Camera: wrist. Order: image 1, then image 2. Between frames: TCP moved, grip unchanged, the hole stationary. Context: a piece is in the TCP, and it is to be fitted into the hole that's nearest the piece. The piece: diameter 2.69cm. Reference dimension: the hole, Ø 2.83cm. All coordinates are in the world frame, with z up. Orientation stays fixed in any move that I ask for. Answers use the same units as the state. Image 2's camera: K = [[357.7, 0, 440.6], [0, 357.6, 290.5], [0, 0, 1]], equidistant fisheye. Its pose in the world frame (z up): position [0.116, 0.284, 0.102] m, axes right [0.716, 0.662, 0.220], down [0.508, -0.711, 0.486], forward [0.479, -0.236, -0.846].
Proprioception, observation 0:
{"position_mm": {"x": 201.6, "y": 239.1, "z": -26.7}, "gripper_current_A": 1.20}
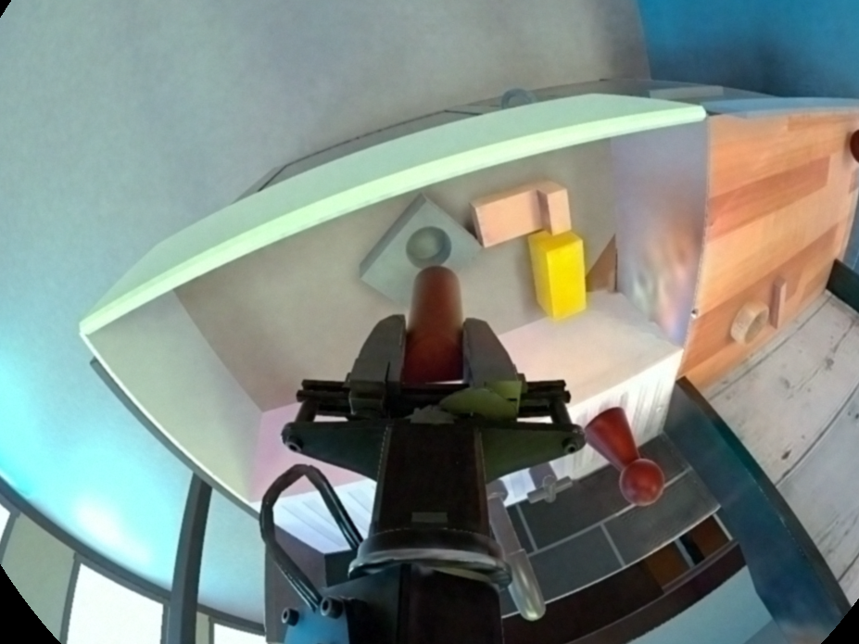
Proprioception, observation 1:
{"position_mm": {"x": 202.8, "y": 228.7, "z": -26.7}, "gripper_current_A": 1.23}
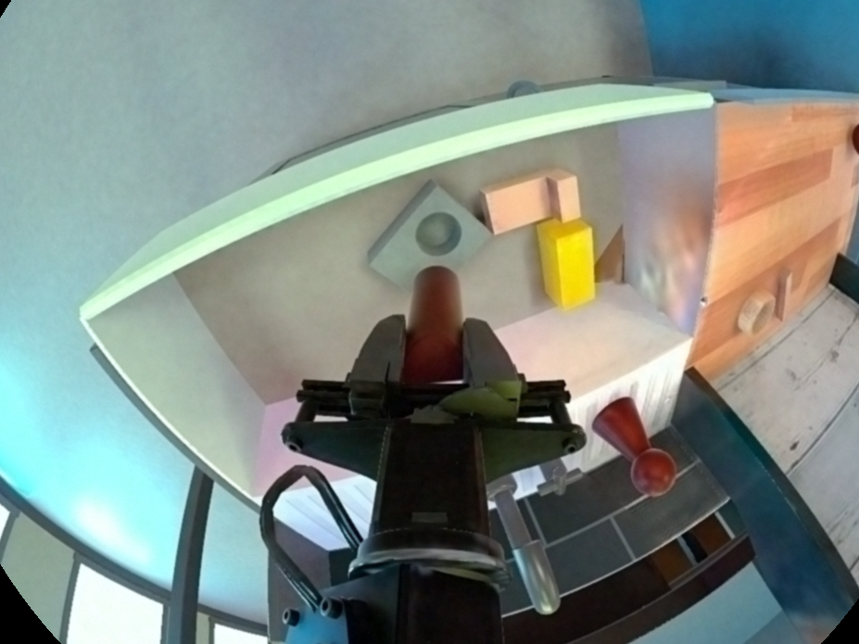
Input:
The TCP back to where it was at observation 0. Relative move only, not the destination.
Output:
{"x": -1.2, "y": 10.4, "z": 0.0}

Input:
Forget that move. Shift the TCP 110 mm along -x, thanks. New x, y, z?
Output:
{"x": 92.8, "y": 228.7, "z": -26.7}
